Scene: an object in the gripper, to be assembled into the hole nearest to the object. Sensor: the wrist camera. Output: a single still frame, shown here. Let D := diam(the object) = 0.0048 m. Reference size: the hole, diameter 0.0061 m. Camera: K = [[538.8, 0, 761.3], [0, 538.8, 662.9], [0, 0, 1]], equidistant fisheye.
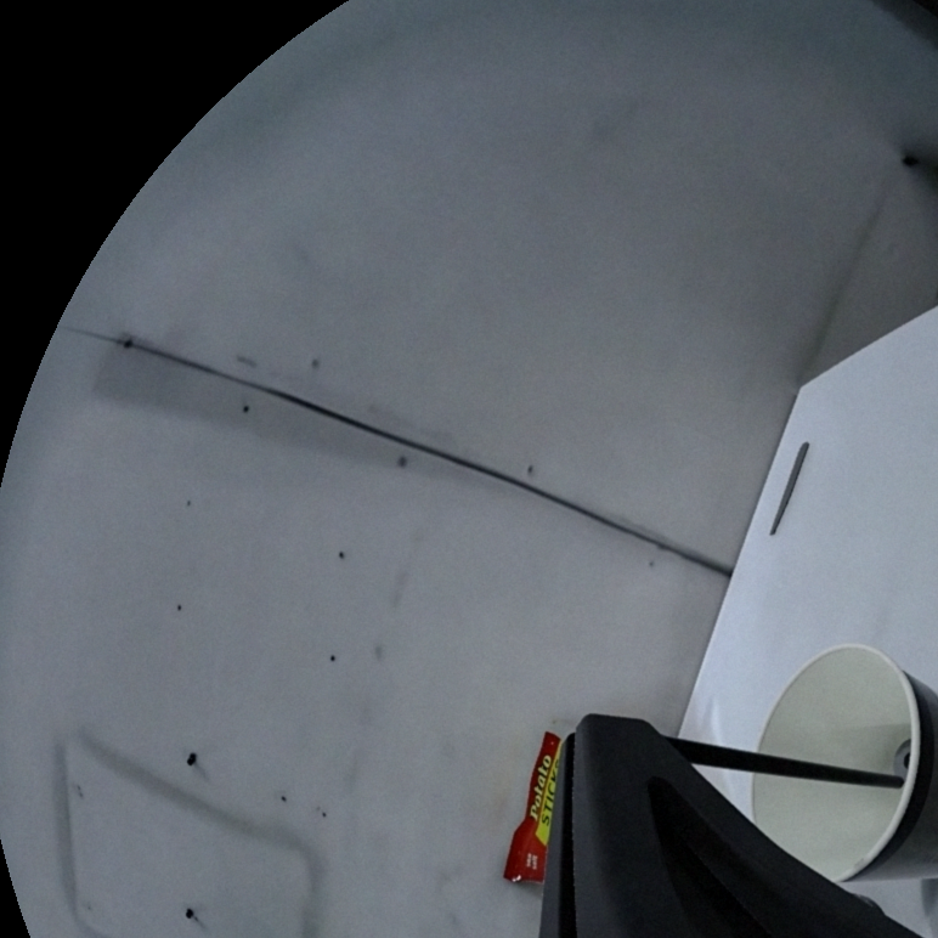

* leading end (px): (897, 782)
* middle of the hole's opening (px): (909, 760)
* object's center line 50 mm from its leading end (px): (818, 772)
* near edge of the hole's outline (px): (915, 762)
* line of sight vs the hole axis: 44.6 degrees
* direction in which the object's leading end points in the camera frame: [0.63, 0.24, 0.74]
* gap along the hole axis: 3.9 mm
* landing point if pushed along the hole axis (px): (905, 784)

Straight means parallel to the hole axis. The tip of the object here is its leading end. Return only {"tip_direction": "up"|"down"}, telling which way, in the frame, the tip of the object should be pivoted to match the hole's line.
{"tip_direction": "down"}

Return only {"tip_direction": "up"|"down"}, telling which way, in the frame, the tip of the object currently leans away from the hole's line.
{"tip_direction": "up"}

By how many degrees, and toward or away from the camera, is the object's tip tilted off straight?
20.2 degrees, away from the camera.

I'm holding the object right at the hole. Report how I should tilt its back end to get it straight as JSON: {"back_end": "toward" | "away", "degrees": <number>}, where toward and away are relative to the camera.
{"back_end": "away", "degrees": 20.2}

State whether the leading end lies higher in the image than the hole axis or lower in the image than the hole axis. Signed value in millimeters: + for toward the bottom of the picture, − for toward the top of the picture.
8.5

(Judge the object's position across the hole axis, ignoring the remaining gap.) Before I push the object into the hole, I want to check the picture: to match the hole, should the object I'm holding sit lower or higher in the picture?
higher
